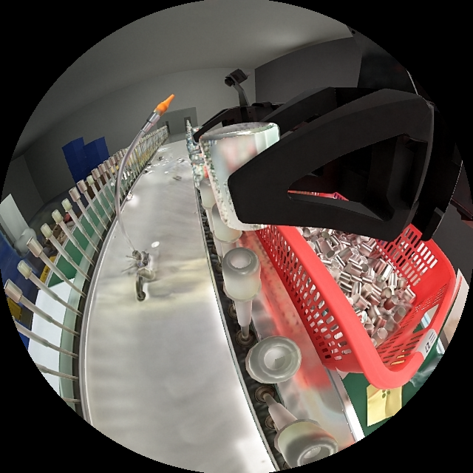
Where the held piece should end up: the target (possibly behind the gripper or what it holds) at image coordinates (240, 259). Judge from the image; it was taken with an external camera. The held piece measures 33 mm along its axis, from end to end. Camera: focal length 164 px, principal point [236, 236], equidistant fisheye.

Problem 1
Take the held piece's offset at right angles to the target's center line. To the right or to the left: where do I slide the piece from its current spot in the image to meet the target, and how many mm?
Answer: To the left, 5 mm

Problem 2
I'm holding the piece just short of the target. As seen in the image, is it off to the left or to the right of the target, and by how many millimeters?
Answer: To the right, 5 mm

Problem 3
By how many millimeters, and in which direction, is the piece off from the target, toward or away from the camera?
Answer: 3 mm away from the camera

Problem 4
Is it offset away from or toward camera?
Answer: Away

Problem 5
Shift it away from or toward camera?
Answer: Toward

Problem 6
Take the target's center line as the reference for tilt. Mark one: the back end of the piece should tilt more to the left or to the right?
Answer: right

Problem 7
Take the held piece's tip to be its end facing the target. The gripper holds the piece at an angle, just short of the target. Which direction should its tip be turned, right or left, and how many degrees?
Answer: Left, 8.0 degrees

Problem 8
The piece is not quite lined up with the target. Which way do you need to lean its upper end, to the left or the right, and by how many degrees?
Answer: To the right, 8.0°
